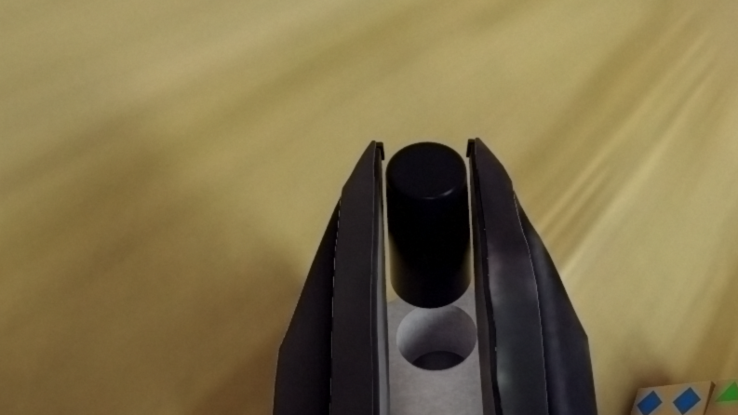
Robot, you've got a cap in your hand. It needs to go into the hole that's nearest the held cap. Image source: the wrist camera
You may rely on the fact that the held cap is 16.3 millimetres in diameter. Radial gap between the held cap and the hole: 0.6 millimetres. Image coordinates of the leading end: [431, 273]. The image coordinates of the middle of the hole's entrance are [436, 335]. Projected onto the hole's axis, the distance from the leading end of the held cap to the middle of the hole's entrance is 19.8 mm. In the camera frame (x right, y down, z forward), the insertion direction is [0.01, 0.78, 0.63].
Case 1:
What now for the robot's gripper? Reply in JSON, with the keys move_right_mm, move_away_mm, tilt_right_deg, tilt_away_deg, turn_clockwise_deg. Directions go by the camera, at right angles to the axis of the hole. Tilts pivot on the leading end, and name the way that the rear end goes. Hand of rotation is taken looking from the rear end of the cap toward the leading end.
{"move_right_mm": 0.3, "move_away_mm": -0.2, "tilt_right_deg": -1, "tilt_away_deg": 6, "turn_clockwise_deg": 0}
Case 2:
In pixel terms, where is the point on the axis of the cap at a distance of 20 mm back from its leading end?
[427, 208]
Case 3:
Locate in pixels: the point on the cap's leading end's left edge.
[389, 276]
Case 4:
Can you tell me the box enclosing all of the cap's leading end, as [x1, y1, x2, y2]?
[390, 241, 471, 309]
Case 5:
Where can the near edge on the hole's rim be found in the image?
[439, 370]
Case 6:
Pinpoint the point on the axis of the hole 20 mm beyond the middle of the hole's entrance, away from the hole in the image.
[432, 274]
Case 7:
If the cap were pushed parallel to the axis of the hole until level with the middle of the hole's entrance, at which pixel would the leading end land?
[435, 334]
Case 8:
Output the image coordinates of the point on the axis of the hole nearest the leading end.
[432, 274]
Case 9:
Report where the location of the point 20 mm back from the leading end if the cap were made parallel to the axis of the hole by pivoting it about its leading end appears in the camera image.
[426, 200]
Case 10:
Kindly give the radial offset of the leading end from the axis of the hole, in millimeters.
0.4
